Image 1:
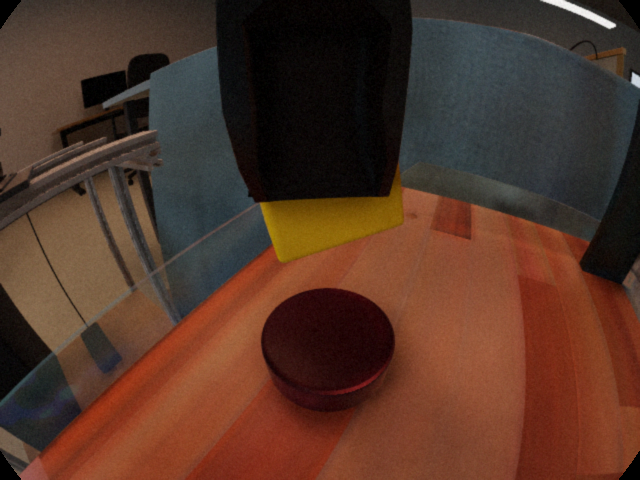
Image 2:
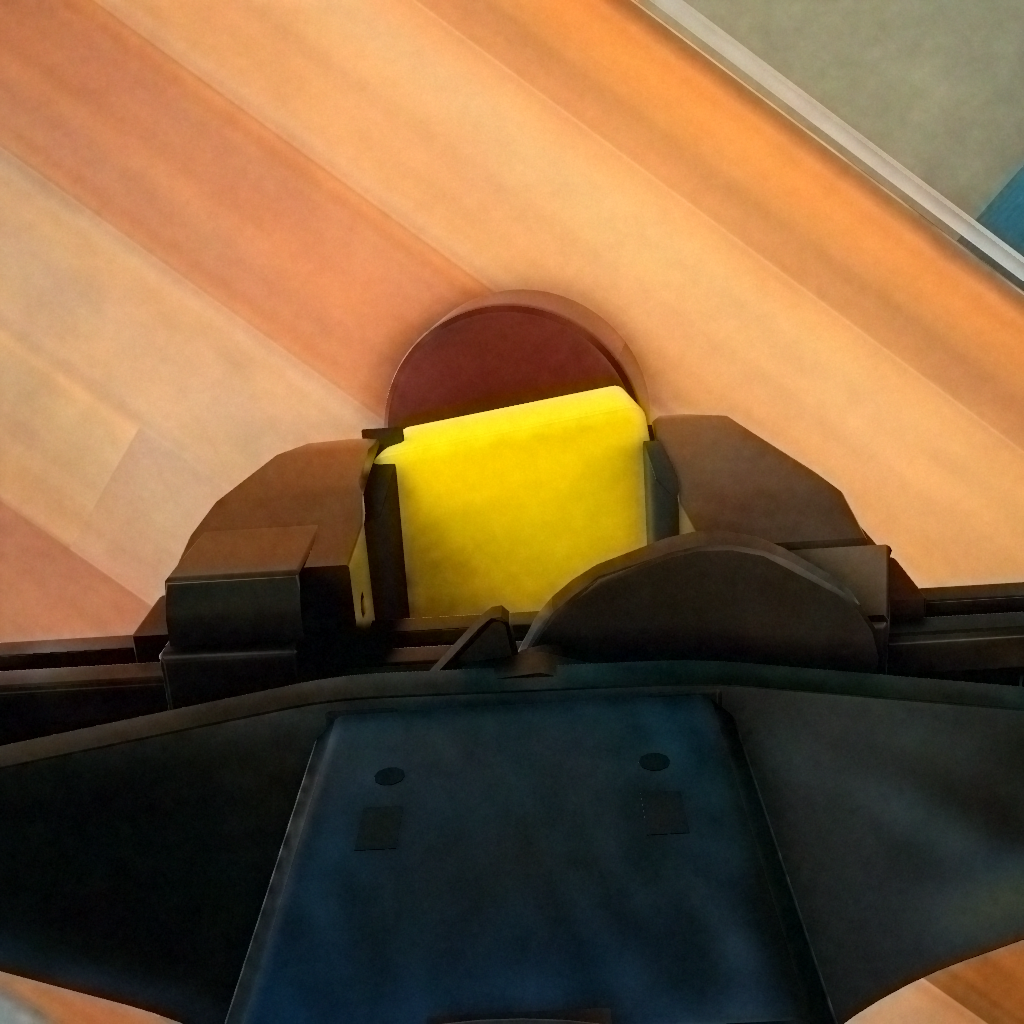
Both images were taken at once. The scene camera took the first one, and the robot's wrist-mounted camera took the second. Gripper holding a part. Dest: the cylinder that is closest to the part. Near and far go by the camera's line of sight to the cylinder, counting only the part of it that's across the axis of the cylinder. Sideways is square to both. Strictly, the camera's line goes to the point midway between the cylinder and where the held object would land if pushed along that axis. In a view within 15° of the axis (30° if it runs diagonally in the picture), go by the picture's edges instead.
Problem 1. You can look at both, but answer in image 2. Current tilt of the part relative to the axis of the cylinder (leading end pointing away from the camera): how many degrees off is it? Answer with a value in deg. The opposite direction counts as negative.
13
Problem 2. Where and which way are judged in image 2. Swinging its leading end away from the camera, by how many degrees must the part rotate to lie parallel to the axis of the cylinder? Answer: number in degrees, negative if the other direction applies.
-13
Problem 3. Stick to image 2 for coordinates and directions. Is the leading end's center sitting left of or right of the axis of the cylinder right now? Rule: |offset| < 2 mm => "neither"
Right
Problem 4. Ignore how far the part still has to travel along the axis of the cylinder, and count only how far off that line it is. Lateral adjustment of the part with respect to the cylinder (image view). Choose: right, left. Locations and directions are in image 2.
Left
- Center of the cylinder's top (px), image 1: (328, 331)
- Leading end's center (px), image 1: (325, 223)
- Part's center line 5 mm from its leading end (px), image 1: (322, 204)
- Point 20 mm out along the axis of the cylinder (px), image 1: (329, 284)
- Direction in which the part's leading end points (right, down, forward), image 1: [0.19, 0.89, 0.42]
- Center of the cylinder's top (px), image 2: (510, 438)
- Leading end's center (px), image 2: (532, 513)
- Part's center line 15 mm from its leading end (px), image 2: (532, 535)
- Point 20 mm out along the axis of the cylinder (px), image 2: (485, 477)
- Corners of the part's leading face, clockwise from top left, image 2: (398, 428), (623, 382), (663, 596), (444, 638)
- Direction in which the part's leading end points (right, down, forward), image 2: [0.02, -0.18, 0.98]
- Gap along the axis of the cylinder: 0.0330 m
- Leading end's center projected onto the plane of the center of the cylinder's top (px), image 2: (565, 442)
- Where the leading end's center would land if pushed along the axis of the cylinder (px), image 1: (325, 310)
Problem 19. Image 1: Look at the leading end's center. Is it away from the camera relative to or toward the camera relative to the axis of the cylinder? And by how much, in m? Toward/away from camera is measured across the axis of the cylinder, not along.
0.0088 m away
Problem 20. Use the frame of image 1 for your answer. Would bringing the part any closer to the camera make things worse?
No
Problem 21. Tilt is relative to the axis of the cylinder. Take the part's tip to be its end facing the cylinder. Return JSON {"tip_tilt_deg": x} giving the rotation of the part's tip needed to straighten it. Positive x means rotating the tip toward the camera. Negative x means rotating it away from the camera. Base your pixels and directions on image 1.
{"tip_tilt_deg": -8}
